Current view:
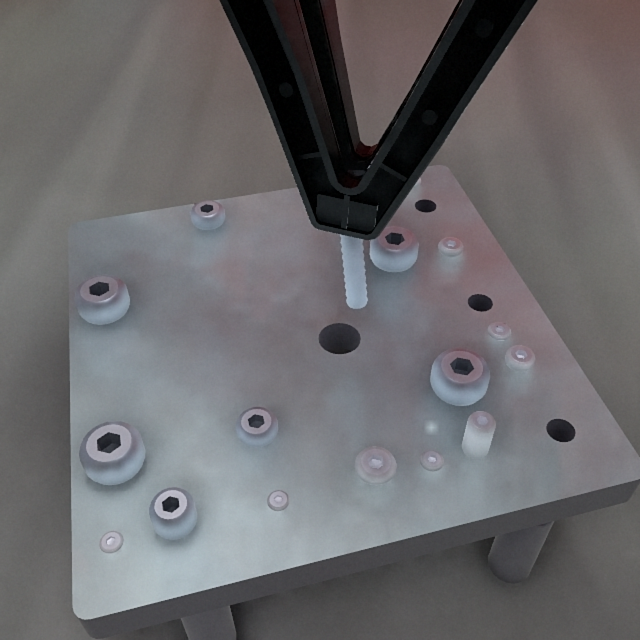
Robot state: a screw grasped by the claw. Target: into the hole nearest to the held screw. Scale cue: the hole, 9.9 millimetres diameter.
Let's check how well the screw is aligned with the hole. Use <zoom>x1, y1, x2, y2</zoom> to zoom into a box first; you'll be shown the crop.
<zoom>260, 210, 470, 420</zoom>
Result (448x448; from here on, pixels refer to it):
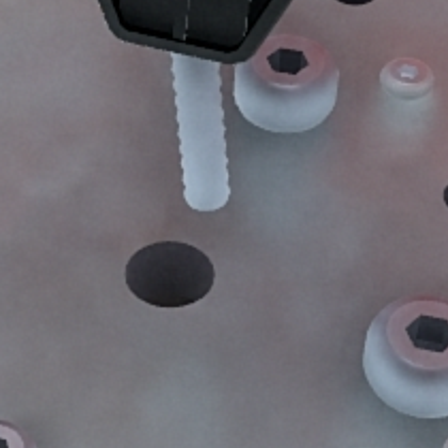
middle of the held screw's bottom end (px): [207, 199]
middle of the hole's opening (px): [169, 273]
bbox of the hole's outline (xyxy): [124, 241, 214, 307]
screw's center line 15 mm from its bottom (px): [196, 77]
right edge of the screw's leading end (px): [230, 198]
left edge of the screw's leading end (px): [184, 200]
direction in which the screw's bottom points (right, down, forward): [0.10, 0.82, 0.57]
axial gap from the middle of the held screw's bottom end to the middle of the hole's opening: 8.5 mm
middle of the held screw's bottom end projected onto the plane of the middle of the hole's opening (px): [205, 253]
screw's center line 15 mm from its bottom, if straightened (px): [212, 93]
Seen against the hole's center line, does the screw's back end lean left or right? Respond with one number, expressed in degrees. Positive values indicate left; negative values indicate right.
+6
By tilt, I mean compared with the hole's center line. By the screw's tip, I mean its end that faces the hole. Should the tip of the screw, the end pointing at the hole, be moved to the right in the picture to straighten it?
No
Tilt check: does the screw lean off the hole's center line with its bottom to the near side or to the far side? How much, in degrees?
near side, 11°
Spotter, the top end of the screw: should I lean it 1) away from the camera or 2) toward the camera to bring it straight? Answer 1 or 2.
2
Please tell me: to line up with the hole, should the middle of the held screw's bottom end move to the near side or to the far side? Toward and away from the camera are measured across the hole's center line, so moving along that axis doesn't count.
near side
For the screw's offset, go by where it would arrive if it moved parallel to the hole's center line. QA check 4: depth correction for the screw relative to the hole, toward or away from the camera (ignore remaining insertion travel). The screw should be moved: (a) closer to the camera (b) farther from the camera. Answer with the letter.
a
